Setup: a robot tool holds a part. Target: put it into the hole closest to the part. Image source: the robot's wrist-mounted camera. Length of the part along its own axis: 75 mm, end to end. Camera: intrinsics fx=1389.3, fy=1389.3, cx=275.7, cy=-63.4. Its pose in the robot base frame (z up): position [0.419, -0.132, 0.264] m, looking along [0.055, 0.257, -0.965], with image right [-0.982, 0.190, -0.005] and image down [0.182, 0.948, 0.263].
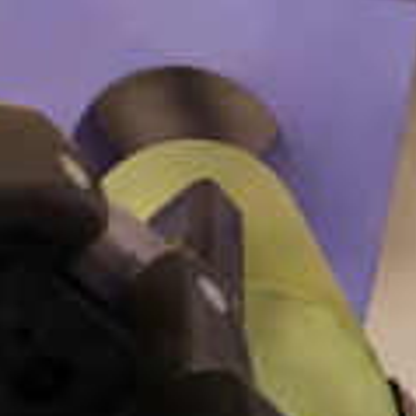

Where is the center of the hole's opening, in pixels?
[178, 169]

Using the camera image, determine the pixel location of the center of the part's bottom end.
[189, 253]

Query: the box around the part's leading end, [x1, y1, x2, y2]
[71, 138, 304, 366]

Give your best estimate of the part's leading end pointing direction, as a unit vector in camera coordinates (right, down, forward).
[-0.13, -0.07, 0.99]

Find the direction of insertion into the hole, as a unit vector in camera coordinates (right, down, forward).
[0.01, -0.26, 0.96]

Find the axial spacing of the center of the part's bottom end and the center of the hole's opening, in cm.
1.98

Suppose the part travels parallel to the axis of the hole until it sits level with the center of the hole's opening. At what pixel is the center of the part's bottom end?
[196, 199]

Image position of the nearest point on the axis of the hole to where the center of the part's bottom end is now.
[169, 221]

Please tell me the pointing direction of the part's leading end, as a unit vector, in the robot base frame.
[0.17, 0.17, -0.97]

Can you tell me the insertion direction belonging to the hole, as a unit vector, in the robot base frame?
[0.00, 0.00, -1.00]

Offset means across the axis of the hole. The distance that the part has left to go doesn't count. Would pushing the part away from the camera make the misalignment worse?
Yes

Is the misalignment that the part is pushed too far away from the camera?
Yes

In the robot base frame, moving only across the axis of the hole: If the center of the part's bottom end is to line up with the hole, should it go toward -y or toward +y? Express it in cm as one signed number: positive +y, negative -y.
-0.63

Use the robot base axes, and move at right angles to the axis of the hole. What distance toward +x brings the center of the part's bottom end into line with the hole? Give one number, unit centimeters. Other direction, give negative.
0.20

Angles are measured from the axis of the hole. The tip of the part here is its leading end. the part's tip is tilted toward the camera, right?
no

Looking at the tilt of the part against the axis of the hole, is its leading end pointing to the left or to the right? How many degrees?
6 degrees left

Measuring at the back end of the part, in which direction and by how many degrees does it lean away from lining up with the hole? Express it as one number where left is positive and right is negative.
-6°

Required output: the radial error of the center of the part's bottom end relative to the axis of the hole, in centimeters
0.66
